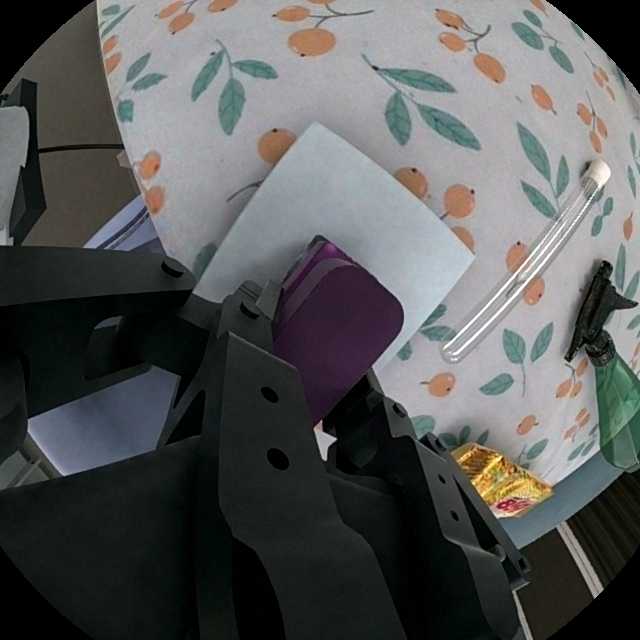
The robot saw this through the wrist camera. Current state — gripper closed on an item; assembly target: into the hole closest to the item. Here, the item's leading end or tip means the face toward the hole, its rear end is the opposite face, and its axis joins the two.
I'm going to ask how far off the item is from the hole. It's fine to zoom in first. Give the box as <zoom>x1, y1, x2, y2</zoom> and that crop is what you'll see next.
<zoom>170, 170, 480, 480</zoom>
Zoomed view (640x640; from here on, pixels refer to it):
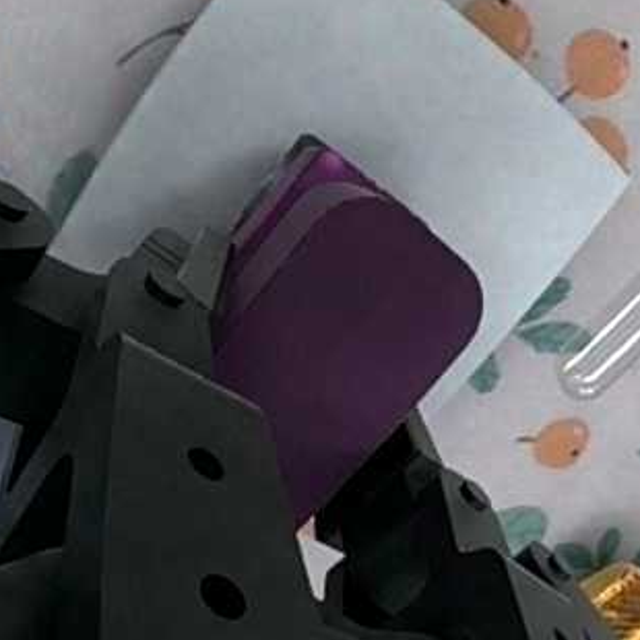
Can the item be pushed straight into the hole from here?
No. Swing the item's rear end 7° left and 2° away from the camera, pivoting on its leading end. Then push it straight in.
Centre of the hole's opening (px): [278, 298]
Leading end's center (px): [274, 315]
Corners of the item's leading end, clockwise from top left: [310, 141], [430, 242], [246, 461], [125, 386]
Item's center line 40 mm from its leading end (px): [296, 406]
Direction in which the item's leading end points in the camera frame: [-0.13, -0.31, 0.94]
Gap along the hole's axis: 9 mm
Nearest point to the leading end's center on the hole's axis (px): [275, 312]
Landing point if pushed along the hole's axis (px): [277, 301]
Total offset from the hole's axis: 1 mm
